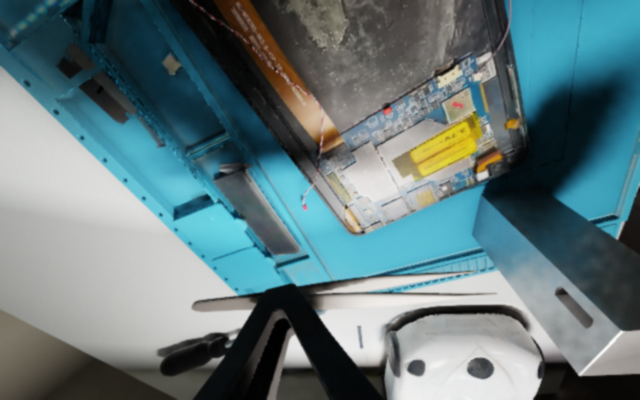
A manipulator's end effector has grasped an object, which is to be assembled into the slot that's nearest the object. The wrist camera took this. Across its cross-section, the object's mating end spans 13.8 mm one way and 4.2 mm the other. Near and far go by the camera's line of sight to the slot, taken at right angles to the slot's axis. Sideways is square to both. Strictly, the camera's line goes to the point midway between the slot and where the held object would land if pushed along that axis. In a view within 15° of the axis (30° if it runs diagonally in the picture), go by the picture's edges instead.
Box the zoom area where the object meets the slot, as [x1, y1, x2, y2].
[370, 130, 640, 400]
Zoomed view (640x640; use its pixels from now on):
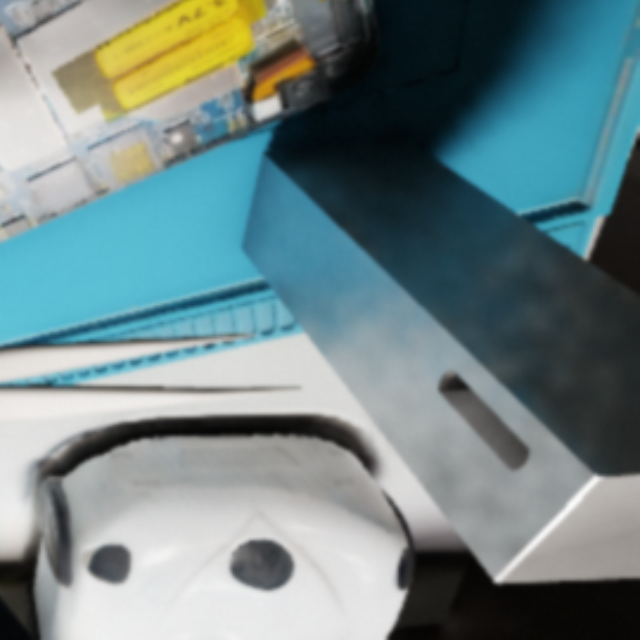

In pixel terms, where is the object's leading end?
(277, 359)

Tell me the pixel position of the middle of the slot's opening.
(480, 417)

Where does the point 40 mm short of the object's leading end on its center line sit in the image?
(53, 379)

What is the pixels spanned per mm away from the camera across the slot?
4.5

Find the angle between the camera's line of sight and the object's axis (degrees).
64°

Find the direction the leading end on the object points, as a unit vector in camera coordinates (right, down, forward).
[0.99, -0.13, -0.09]

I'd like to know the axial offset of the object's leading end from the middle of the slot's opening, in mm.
32.2 mm

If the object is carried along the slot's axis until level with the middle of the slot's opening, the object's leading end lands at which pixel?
(475, 342)

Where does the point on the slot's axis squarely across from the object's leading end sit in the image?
(284, 432)

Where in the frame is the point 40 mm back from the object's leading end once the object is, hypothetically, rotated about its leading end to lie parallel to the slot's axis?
(52, 379)

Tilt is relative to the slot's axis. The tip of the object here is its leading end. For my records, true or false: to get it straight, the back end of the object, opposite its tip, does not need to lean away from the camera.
False

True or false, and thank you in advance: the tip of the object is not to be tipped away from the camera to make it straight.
True

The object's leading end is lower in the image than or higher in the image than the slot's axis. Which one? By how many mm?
higher, 12.0 mm

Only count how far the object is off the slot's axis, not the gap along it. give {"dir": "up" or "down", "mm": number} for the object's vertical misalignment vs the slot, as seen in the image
{"dir": "up", "mm": 12.0}

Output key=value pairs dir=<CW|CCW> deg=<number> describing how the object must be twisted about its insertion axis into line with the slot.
dir=CW deg=9

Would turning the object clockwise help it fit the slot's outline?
Yes.

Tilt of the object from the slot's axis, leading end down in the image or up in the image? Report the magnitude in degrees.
0°

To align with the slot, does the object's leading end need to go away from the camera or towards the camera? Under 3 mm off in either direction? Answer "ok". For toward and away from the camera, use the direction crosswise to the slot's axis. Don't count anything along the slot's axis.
away

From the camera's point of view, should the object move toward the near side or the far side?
Toward the far side.
